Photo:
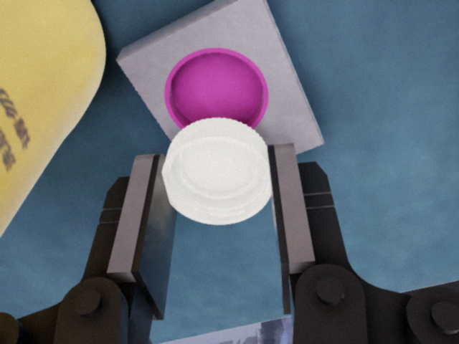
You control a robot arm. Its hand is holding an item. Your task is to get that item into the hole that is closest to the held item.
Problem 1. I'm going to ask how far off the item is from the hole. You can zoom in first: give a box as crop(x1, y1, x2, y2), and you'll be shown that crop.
crop(110, 40, 380, 310)
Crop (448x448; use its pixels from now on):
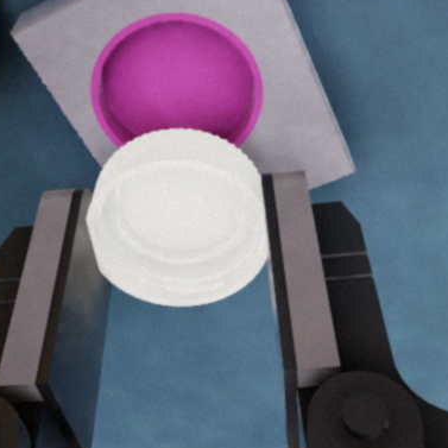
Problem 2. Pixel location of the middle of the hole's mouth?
[176, 96]
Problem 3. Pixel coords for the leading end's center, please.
[180, 199]
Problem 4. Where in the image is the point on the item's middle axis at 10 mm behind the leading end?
[178, 236]
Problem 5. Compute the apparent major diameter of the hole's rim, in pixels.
158
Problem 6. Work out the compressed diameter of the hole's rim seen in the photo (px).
142
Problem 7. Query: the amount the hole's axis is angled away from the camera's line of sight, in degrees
27
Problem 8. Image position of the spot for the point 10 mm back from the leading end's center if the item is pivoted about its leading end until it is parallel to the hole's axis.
[179, 235]
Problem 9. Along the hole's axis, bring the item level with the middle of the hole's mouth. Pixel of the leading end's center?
[183, 126]
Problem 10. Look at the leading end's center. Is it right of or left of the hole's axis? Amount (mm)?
1.7 mm right
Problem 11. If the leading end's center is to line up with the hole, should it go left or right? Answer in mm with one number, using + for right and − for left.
-1.7
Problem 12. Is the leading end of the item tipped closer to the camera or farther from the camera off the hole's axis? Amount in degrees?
0 degrees
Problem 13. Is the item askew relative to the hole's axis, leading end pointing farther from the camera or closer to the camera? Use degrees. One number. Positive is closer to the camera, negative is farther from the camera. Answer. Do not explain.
0
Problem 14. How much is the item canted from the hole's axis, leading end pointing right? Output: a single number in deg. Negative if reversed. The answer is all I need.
1
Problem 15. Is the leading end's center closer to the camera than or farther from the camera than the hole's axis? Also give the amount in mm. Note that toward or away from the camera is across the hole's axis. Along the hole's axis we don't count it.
6.6 mm farther
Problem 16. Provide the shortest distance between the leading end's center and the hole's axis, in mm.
6.8
